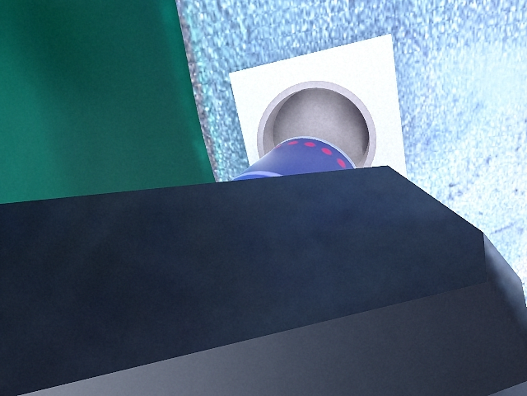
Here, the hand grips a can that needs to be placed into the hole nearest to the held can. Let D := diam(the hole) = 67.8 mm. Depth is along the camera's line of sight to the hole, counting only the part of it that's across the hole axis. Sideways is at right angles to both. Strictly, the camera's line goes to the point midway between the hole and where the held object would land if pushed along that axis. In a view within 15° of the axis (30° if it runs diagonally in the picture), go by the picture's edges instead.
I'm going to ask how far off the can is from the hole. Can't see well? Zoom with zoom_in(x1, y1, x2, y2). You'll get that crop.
zoom_in(140, 0, 460, 320)
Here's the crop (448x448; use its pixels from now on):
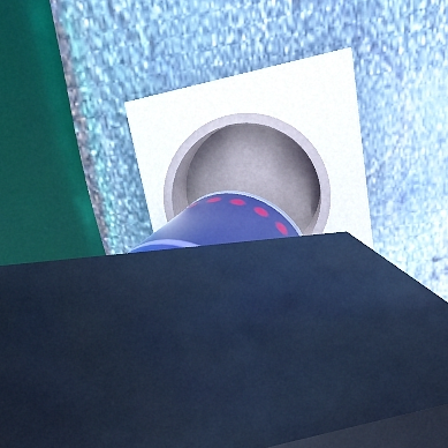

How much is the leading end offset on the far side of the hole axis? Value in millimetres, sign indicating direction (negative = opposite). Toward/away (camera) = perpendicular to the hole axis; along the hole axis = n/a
22.7

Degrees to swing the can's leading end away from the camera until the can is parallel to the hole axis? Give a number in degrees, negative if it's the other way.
13.7

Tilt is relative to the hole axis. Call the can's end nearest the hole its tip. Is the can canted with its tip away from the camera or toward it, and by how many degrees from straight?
Tip toward the camera, 13.7°

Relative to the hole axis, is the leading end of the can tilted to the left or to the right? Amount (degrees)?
right, 7.7°

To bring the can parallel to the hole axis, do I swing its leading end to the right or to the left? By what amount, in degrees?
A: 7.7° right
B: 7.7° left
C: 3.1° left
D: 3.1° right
B

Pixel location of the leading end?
[238, 262]

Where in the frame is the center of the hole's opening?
[243, 200]

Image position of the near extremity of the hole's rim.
[281, 131]

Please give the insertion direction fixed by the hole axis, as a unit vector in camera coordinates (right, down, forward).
[0.25, -0.32, 0.91]

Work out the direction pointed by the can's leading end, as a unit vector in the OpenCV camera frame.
[0.46, -0.43, 0.78]

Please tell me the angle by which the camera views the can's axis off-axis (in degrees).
33.1°

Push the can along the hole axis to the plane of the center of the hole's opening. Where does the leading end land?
[242, 254]

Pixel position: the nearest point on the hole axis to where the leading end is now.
[239, 206]

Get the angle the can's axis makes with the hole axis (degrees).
15.7°
